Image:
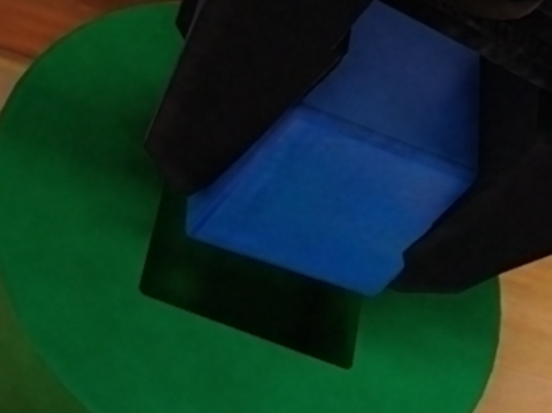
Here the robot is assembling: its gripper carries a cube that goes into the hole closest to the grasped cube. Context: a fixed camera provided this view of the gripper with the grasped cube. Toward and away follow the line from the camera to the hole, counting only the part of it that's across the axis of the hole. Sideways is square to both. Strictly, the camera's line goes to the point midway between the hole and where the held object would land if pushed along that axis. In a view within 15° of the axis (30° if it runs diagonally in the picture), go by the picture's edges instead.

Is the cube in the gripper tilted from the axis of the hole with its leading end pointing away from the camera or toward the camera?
Toward

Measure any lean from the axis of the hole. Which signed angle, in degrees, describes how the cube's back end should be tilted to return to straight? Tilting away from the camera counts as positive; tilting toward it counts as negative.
-6°

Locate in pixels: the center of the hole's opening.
x=267, y=231

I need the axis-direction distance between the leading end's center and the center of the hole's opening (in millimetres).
6.0 mm

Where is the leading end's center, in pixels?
x=282, y=179

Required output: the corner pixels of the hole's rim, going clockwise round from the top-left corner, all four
x=186, y=95, x=379, y=178, x=351, y=371, x=137, y=292

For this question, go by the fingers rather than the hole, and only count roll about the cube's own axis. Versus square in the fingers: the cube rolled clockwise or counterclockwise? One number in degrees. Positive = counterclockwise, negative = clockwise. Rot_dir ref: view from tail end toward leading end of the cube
6

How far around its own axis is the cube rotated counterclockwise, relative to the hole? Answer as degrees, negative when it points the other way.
7

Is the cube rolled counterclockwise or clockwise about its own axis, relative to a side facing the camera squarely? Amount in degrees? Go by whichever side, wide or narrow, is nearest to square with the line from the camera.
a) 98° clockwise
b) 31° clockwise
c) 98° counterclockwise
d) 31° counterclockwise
d

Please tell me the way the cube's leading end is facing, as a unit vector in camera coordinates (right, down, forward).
[-0.56, 0.50, 0.66]

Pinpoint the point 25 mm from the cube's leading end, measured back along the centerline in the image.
x=379, y=72

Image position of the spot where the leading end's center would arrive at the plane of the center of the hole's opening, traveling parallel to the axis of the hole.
x=264, y=200

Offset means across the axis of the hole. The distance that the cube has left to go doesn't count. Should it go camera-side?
Yes.
